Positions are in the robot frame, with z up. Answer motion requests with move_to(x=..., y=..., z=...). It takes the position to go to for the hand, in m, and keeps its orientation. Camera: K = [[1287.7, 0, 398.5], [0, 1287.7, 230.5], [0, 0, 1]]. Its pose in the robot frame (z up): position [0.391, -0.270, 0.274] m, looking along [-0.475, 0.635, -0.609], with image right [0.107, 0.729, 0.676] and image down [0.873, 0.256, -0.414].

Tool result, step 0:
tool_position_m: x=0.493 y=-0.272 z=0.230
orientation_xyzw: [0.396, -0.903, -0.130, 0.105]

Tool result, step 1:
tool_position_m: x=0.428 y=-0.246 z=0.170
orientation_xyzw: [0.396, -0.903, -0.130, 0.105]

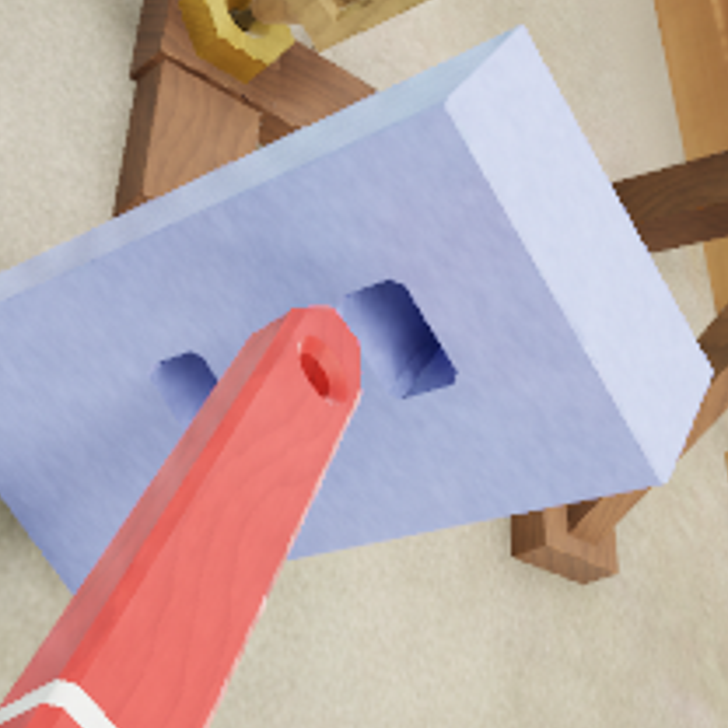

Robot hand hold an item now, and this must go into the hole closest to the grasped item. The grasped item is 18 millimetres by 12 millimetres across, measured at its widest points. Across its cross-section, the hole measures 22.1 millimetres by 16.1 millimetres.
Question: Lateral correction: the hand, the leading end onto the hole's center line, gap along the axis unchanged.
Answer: move_to(x=0.435, y=-0.239, z=0.172)
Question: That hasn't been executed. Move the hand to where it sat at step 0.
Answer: move_to(x=0.493, y=-0.272, z=0.230)
